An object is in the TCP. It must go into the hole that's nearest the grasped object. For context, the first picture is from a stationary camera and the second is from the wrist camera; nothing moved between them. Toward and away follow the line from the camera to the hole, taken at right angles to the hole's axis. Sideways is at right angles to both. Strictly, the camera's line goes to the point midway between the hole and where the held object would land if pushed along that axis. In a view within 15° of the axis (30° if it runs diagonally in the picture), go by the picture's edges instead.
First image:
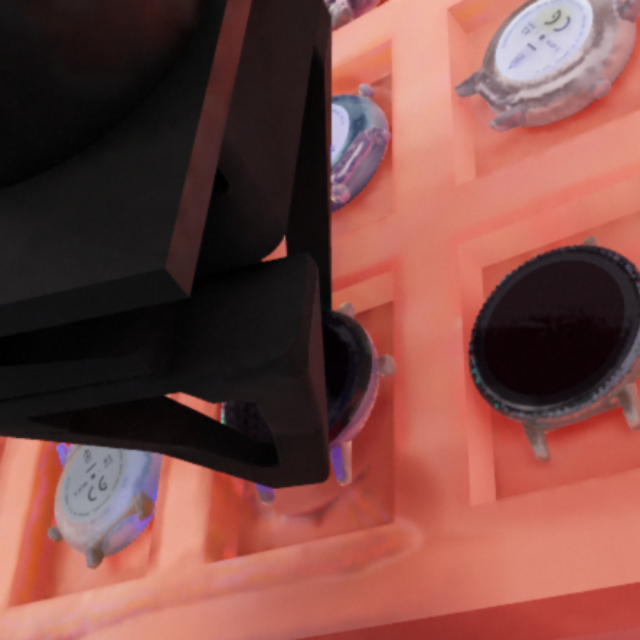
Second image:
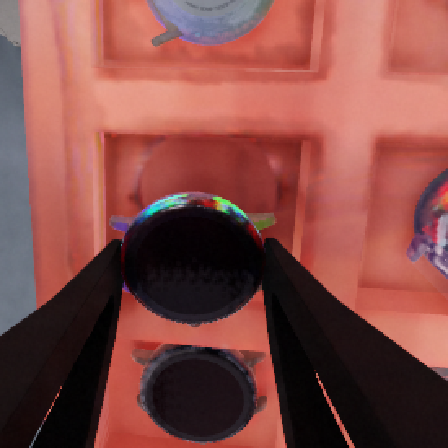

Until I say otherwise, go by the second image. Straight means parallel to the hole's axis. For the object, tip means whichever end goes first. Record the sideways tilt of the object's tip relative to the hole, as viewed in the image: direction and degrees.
Left, 4°
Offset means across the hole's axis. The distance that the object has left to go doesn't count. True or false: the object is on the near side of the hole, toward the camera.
False
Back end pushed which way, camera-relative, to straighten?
Toward the camera.
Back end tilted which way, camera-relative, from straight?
Away from the camera.
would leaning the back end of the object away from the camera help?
no
